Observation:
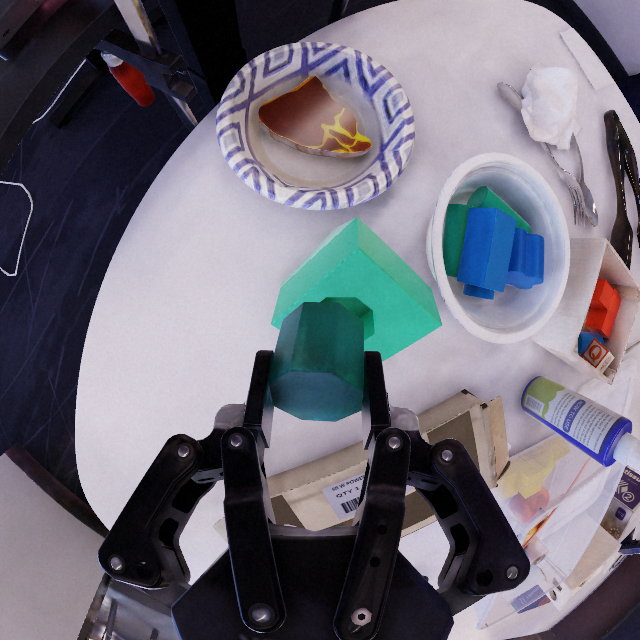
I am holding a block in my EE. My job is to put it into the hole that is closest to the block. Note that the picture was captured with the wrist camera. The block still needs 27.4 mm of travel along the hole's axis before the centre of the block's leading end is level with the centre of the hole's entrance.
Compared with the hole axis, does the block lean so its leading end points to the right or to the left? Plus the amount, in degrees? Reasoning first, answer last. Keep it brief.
Leading end at (323, 331)
30 mm back along its center line: (317, 382)
If it were straight, that would be at (319, 381)
The difference has a component of 1.7 px to the left
At about 2.34 px/mm, that's 1.7 / 2.34 = 0.7 mm
Its tail end leans asin(0.7 / 30) = 1° that way, so its leading end points to the right
=> right, 1 degree
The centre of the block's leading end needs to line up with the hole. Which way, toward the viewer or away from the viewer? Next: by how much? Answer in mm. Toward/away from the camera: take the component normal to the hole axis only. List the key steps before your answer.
Leading end at (323, 331), hole at (341, 323)
Gap along the axis ≈ 27.4 mm
Pushed straight in, it lands at (326, 296)
Its miss has a component of 26.0 px toward the viewer
Scale that way ≈ 1.3 px/mm
Offset = 26.0 / 1.3 = 20.0 mm
=> away, 20.0 mm
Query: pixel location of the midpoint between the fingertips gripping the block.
(317, 360)
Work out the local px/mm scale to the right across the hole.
1.7
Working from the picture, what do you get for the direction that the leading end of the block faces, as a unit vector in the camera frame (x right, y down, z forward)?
[0.10, -0.69, 0.72]
